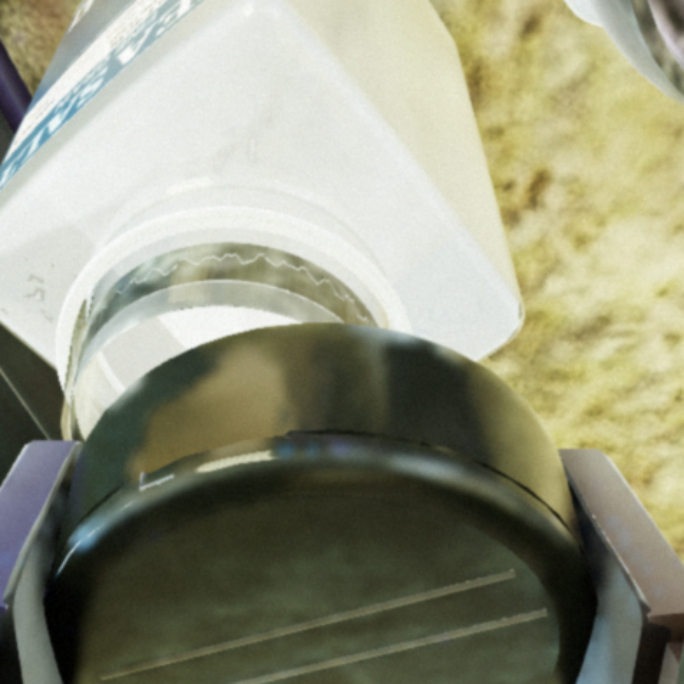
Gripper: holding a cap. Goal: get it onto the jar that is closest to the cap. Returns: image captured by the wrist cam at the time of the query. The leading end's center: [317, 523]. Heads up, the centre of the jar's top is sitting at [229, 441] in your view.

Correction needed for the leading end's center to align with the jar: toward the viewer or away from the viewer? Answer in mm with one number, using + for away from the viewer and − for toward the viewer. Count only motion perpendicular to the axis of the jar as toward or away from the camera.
+15.1

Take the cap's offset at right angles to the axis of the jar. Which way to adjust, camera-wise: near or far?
Far.

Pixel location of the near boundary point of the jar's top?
[231, 295]

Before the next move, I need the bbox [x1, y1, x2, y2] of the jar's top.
[60, 296, 398, 554]

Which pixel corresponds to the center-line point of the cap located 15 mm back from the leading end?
[318, 628]

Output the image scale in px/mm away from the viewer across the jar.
5.2

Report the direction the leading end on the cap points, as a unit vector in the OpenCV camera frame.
[0.01, -0.71, 0.70]

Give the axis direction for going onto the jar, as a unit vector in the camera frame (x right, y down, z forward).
[0.02, -0.71, 0.70]

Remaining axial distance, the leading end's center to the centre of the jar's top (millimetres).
30.4 mm

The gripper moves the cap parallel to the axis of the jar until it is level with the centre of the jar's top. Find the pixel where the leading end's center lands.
[317, 360]

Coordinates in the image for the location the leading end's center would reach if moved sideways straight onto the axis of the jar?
[214, 603]
